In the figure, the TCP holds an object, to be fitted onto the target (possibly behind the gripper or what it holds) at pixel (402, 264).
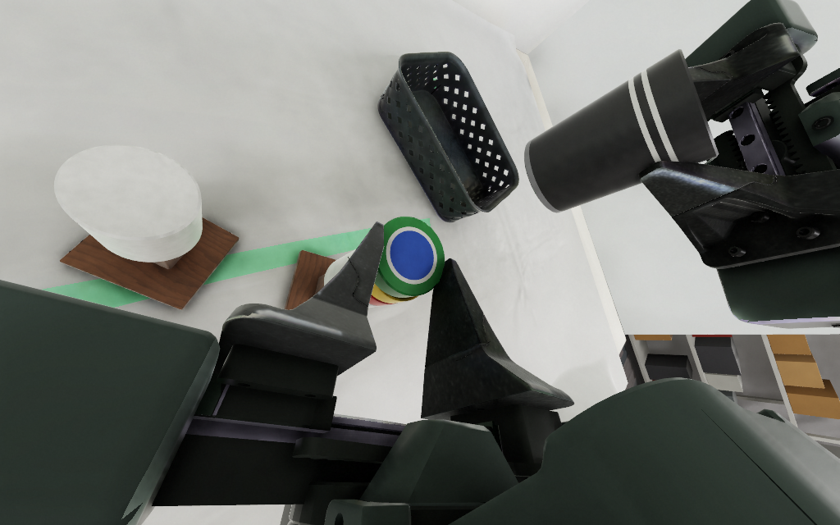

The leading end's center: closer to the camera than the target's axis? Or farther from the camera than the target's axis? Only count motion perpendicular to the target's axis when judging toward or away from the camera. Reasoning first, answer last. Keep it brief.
Leading end at (400, 259), target at (402, 264)
Gap along the axis ≈ 2.9 mm
Pushed straight on, it lands at (397, 261)
Its miss has a component of 3.2 px closer to the camera
Scale that way ≈ 1.47 px/mm
Offset = 3.2 / 1.47 = 2.2 mm
So: closer

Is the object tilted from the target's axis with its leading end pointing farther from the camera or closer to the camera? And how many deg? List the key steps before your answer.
If it were straight, the object would be seen about 37° from end-on
It's seen about 30° from end-on
Its tail end leans 37 - 30 = 7° closer to the camera, so its leading end points farther from the camera
So: farther, 7°
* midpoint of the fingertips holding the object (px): (411, 248)
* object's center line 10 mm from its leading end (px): (410, 256)
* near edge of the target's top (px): (372, 275)
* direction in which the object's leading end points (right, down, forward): [-0.52, 0.18, 0.84]
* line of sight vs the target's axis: 37°
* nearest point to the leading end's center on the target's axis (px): (405, 263)
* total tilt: 7°
